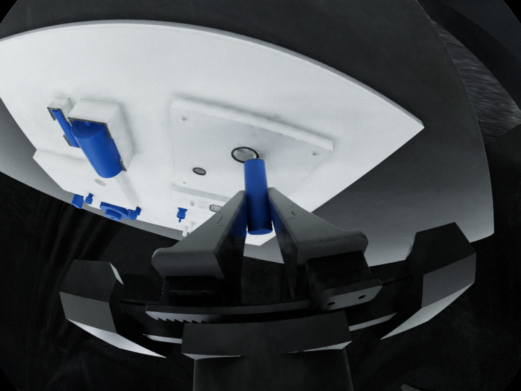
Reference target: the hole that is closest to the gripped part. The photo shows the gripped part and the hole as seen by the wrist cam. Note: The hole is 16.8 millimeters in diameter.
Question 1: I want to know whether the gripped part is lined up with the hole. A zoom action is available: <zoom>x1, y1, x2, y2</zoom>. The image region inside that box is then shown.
<zoom>190, 140, 310, 260</zoom>
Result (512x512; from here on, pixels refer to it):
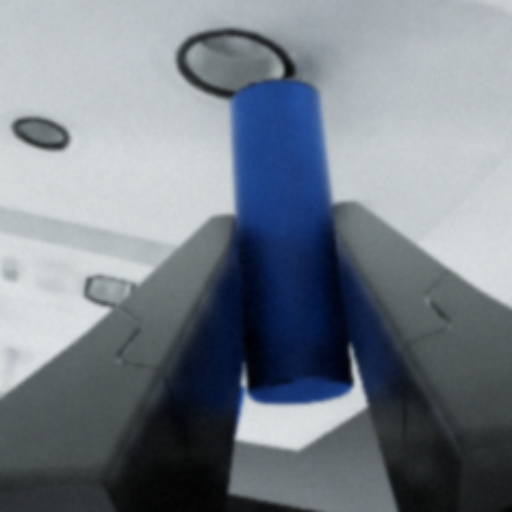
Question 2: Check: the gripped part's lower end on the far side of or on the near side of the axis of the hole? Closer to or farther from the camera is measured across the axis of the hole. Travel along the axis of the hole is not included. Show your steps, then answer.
Leading end at (274, 101), hole at (234, 66)
Gap along the axis ≈ 7.0 mm
Pushed straight in, it lands at (279, 67)
Its miss has a component of 5.8 px to the near side
Scale that way ≈ 3.46 px/mm
Offset = 5.8 / 3.46 = 1.7 mm
So: near side
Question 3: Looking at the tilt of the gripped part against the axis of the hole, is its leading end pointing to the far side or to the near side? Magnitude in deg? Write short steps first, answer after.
If it were straight, the gripped part would be seen about 56° from end-on
It's seen about 59° from end-on
Its rear end leans 59 - 56 = 3° to the far side, so its leading end points to the near side
So: near side, 3 degrees
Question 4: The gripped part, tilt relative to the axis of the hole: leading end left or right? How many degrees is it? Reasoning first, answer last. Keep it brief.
Leading end at (274, 101)
30 mm back along its center line: (289, 271)
If it were straight, that would be at (252, 266)
The difference has a component of 38.5 px right
At about 6.62 px/mm, that's 38.5 / 6.62 = 5.8 mm
Its rear end leans asin(5.8 / 30) = 11° that way, so its leading end points left
So: left, 11 degrees
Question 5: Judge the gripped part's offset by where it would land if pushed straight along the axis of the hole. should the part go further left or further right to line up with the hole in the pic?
further left
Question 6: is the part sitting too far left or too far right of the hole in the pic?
too far right
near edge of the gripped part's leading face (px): (280, 76)
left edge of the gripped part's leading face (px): (227, 102)
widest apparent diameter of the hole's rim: 99 px
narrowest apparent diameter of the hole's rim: 58 px
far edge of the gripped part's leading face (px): (269, 124)
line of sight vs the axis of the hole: 54 degrees
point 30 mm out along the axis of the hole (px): (208, 222)
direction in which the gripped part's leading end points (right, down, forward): [-0.09, -0.92, 0.38]
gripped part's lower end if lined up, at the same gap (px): (228, 100)
